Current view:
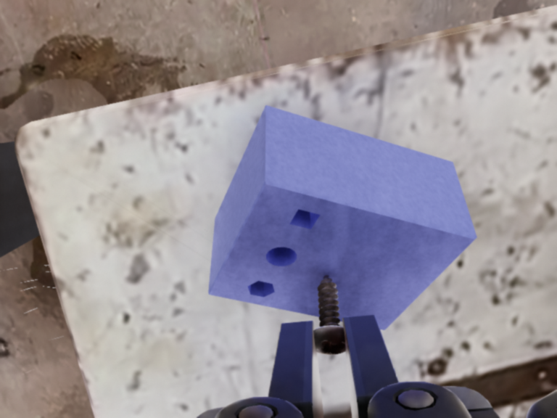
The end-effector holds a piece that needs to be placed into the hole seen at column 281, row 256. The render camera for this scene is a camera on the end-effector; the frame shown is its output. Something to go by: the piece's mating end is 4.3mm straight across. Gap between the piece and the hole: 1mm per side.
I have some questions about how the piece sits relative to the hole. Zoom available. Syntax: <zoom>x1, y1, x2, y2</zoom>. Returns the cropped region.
<zoom>210, 198, 430, 418</zoom>
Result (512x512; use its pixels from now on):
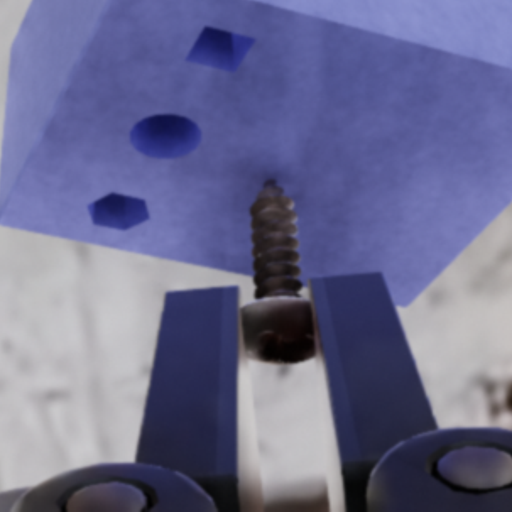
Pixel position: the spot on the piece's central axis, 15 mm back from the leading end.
(279, 330)
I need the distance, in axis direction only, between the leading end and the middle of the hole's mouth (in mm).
0.2 mm
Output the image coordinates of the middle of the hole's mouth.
(165, 136)
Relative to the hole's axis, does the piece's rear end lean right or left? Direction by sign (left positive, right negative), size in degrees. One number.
0.7
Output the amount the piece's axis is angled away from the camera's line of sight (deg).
57.6°
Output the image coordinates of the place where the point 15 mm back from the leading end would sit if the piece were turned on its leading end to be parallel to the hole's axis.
(281, 325)
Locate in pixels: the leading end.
(270, 182)
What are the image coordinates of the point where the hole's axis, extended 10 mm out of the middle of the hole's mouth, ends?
(167, 230)
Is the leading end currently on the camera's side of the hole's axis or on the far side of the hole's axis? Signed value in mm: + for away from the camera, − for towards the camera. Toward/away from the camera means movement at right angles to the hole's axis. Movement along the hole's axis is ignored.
7.3
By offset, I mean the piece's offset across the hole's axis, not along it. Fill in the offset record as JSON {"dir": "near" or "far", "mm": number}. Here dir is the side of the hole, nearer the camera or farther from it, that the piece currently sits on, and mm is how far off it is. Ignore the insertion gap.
{"dir": "far", "mm": 7.3}
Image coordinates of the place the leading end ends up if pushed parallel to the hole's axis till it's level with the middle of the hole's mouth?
(269, 180)
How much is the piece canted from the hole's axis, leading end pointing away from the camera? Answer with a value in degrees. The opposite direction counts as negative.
-3.4
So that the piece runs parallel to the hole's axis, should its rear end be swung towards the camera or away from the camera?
Towards
